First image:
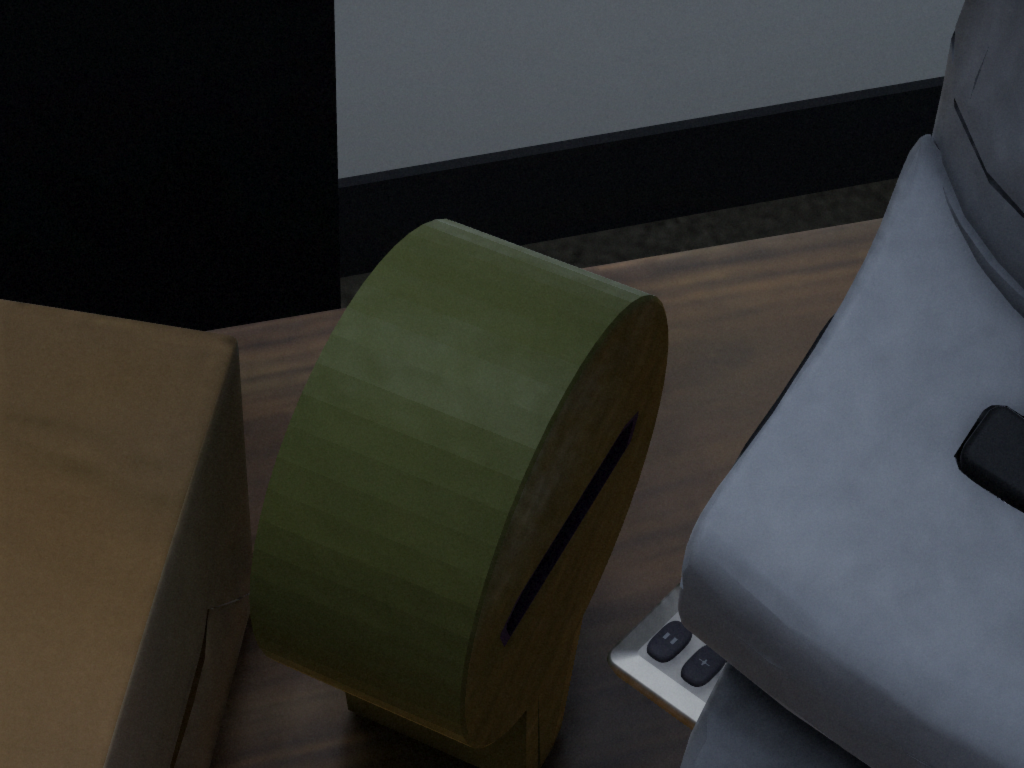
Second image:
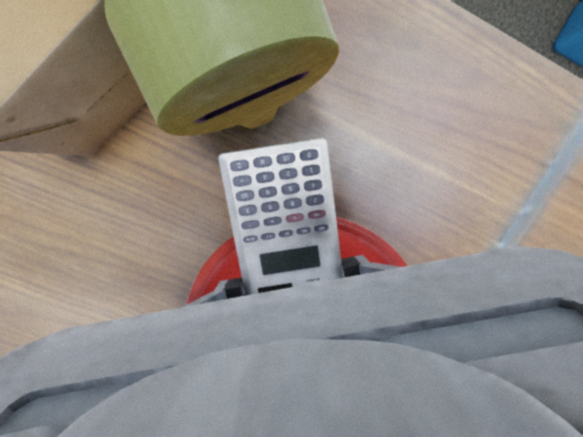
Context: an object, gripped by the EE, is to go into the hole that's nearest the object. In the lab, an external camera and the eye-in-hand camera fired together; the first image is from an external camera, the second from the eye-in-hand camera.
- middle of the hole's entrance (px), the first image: (572, 523)
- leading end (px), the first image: (694, 572)
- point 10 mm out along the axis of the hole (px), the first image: (620, 543)
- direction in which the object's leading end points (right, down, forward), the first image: [-0.76, -0.51, 0.40]
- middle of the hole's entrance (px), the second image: (251, 97)
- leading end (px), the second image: (272, 145)
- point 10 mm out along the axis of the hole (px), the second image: (260, 117)
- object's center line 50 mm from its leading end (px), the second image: (287, 240)
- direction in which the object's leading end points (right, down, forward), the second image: [-0.15, -0.97, -0.19]
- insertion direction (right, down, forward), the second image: [-0.39, -0.91, -0.17]
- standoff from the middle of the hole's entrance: 24.8 mm
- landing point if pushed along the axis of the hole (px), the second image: (251, 97)
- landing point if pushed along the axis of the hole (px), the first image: (572, 523)
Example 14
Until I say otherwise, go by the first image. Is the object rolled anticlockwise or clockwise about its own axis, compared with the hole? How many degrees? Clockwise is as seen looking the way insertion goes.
0 degrees
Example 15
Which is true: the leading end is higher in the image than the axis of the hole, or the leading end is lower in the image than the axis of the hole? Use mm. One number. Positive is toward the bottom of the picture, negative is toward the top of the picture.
-0.1
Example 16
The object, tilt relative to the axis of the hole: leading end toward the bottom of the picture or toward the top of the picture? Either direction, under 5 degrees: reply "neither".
up
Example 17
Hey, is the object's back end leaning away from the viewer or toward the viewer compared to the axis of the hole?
toward
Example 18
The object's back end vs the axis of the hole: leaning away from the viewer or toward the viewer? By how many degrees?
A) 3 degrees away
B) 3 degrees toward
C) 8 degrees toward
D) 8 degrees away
C
